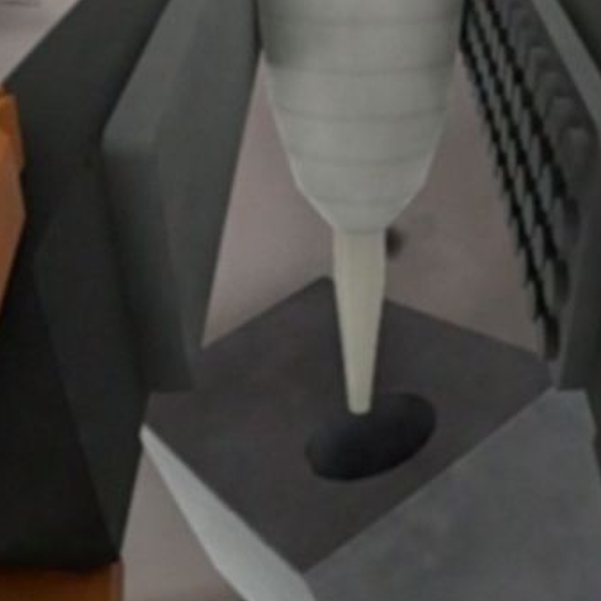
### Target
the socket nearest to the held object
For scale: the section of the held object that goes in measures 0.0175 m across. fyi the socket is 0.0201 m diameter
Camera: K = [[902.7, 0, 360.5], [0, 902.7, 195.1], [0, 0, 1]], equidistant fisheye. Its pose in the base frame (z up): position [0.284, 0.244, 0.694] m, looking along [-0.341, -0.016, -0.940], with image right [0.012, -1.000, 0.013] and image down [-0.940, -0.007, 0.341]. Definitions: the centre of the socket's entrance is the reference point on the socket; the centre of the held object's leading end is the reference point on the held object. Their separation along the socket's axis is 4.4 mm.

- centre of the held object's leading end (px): (359, 407)
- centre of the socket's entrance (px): (370, 434)
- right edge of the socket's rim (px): (434, 407)
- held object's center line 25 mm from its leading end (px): (360, 246)
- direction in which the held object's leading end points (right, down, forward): [0.00, 0.93, 0.36]
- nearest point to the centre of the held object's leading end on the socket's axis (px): (359, 410)
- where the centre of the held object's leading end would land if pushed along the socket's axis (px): (369, 431)
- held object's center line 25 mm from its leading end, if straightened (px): (295, 255)
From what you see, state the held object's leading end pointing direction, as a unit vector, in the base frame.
[-1.00, -0.01, -0.02]
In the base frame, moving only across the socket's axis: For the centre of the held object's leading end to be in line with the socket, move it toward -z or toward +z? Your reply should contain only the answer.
+z
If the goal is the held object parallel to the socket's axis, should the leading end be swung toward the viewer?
yes
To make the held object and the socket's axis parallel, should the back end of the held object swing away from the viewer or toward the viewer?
away
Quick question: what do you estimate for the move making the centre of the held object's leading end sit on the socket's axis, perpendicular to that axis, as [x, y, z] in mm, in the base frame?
[0.0, 0.0, 0.8]
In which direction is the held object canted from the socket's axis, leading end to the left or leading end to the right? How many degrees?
19° left
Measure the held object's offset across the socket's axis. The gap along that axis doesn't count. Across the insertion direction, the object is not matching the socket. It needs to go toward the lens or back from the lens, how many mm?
Toward the lens, 1 mm.
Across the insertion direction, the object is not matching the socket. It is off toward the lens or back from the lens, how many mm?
Back from the lens, 1 mm.
